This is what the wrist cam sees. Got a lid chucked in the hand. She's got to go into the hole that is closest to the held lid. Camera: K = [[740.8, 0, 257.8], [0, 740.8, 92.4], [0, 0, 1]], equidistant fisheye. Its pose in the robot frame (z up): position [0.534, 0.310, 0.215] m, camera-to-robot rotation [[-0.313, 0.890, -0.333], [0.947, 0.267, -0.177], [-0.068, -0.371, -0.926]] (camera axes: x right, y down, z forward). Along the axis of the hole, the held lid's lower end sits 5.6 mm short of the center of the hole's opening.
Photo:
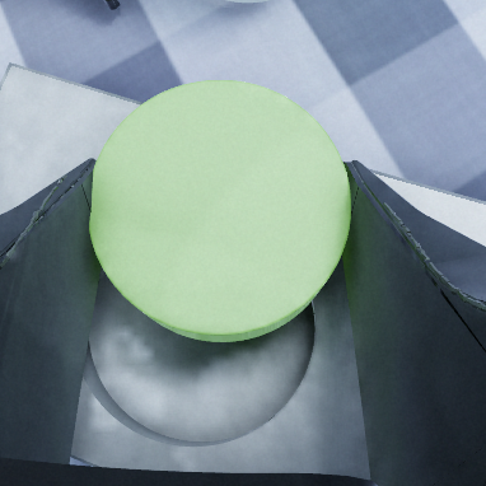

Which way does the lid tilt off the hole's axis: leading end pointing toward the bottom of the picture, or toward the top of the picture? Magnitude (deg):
1° down
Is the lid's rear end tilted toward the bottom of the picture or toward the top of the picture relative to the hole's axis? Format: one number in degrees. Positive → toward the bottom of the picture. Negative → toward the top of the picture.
-1
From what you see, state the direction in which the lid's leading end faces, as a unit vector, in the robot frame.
[0.04, -0.08, -1.00]
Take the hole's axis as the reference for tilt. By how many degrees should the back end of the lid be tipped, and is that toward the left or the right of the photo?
5°, toward the left.
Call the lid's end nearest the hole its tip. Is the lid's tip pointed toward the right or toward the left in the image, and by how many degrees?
Toward the left, 5°
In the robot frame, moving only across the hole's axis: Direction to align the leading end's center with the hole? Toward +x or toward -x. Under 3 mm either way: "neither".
+x
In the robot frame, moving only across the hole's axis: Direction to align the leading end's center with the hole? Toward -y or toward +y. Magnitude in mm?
0 mm
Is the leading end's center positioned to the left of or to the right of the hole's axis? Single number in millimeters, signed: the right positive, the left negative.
7
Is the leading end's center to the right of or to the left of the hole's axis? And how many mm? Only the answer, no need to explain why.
7 mm right
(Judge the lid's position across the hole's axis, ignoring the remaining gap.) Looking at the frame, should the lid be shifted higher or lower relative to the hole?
Lower
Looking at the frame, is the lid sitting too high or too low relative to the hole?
Too high
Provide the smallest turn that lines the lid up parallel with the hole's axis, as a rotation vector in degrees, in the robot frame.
[4, 2, 0]
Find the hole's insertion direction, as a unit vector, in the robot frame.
[0.00, 0.00, -1.00]
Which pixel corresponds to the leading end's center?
(221,226)
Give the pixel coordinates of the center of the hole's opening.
(190,324)
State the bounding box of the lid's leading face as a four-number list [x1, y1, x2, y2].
[107, 118, 336, 341]
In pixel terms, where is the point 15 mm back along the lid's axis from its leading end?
(219,209)
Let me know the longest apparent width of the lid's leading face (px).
231
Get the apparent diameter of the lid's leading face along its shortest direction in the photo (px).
223
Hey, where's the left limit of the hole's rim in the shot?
(71,320)
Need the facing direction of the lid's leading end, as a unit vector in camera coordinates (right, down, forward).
[-0.02, 0.39, 0.92]
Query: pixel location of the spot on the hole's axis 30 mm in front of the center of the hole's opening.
(163,312)
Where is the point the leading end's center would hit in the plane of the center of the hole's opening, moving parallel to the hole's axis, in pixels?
(224,231)
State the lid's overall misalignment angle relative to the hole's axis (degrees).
5
